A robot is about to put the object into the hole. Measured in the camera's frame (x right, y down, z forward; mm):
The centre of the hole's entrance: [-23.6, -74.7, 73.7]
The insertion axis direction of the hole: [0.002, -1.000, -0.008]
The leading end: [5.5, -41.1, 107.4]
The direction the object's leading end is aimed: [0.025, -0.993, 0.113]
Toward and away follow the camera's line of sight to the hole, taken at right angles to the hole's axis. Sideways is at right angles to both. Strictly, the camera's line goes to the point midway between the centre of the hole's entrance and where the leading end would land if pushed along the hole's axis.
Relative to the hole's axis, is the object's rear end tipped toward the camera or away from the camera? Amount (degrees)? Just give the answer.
toward, 7 deg
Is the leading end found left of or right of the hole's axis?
right
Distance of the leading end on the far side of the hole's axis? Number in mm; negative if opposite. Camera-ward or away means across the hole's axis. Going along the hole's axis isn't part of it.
+30.3
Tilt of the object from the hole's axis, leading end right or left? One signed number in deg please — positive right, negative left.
+2
